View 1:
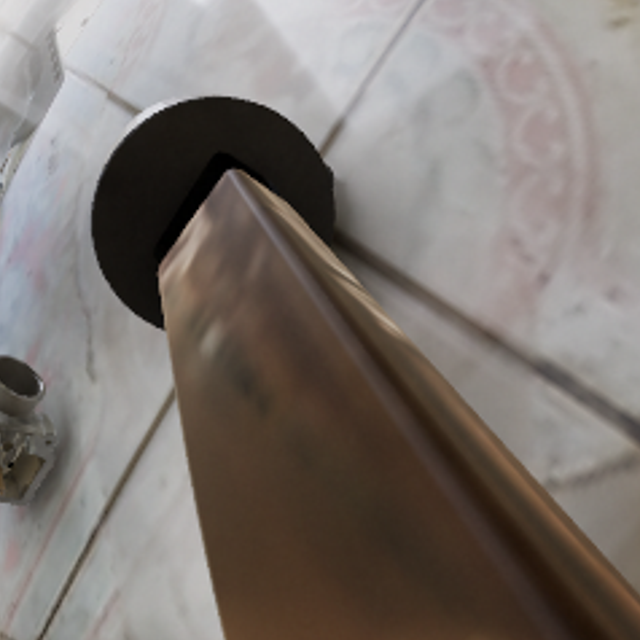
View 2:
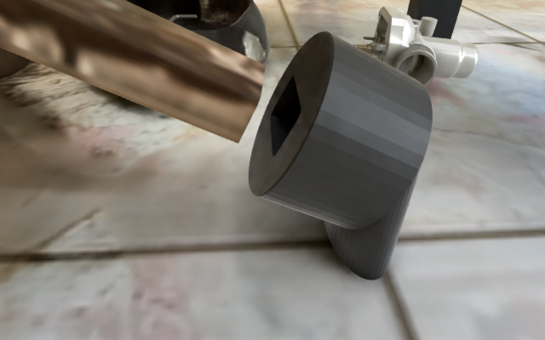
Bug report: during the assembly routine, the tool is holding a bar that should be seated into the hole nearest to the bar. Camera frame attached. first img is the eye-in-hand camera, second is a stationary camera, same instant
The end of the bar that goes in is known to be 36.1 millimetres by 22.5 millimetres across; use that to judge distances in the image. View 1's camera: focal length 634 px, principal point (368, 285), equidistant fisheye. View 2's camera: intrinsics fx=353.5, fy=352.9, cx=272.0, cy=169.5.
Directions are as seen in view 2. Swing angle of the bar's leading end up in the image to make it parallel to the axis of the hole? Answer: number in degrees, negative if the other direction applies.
0

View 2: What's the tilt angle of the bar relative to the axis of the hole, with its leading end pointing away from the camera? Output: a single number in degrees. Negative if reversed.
-4

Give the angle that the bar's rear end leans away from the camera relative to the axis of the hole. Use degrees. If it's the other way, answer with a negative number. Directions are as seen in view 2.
4

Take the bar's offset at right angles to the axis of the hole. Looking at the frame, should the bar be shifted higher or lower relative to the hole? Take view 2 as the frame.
Higher

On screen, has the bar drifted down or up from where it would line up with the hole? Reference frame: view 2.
Down

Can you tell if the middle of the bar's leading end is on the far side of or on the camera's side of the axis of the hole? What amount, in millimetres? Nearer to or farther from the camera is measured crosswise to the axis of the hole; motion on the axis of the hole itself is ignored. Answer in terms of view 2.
2 mm to the far side

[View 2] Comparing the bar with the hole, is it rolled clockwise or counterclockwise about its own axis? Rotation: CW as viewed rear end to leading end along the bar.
Clockwise

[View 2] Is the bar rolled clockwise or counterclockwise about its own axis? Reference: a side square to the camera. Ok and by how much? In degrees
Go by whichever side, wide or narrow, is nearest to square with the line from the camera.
26° clockwise
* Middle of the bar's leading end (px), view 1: (224, 241)
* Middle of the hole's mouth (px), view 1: (216, 223)
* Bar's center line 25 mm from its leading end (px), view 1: (239, 275)
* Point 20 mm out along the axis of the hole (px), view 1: (226, 240)
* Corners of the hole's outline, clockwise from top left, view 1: (218, 147), (284, 190), (215, 295), (148, 257)
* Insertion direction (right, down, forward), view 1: [-0.36, -0.31, 0.88]
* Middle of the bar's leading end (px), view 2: (252, 102)
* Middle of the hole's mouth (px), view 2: (283, 114)
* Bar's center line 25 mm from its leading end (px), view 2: (194, 76)
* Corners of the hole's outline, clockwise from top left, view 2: (293, 73), (302, 112), (272, 160), (269, 115)
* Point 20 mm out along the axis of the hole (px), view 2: (239, 94)
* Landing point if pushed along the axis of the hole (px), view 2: (281, 115)
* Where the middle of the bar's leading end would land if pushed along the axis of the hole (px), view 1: (217, 230)

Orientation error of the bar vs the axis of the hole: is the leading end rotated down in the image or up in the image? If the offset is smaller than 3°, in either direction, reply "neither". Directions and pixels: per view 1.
Up

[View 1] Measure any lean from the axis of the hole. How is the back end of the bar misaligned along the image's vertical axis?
Tilted down

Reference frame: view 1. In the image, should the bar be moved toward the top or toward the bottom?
Top

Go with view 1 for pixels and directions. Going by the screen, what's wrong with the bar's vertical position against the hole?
It's low

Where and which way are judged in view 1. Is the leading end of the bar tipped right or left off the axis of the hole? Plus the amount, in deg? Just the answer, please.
1° right

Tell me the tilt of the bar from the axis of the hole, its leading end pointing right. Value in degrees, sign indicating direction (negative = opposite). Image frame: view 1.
1
